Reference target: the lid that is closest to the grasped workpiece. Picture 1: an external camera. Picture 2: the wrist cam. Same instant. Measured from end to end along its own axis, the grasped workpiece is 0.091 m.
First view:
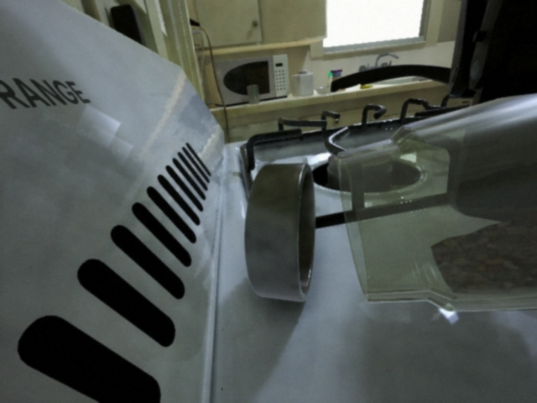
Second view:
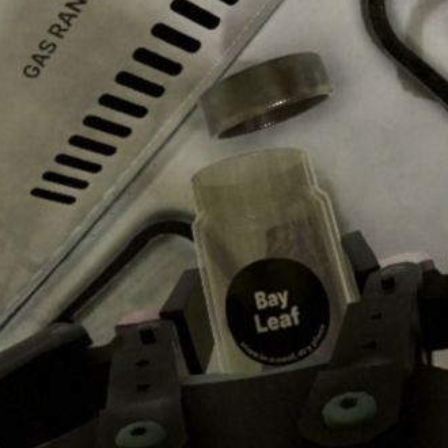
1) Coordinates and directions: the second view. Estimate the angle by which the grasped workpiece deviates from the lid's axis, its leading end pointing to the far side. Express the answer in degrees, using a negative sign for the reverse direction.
12
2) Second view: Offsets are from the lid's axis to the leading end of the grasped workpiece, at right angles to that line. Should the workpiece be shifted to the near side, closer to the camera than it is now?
No
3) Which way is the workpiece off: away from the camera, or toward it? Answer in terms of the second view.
toward
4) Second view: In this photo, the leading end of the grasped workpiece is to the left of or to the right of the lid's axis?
Left
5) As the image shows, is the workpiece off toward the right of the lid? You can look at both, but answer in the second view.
No
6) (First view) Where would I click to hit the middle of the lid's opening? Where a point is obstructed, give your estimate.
[308, 230]
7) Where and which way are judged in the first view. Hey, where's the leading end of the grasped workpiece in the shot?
[353, 224]
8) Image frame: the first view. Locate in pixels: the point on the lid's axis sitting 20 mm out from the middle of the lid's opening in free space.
[374, 233]
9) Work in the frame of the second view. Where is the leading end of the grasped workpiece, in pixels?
[249, 168]
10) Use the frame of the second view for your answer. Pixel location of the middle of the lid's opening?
[273, 117]
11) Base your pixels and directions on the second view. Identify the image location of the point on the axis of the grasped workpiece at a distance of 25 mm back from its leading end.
[267, 244]
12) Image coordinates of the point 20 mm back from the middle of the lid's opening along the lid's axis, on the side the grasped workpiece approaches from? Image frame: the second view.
[295, 174]
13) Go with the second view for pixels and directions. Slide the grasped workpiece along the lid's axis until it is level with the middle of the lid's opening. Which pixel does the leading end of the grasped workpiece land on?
[235, 130]
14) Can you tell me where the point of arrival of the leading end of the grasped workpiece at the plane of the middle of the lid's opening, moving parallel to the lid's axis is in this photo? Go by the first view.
[302, 222]
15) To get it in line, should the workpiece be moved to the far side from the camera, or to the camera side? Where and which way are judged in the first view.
To the far side from the camera, 13 mm.
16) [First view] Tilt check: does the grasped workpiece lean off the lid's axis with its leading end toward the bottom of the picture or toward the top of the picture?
Down
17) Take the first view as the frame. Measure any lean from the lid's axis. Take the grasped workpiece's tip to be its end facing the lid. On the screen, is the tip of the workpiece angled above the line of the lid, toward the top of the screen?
No
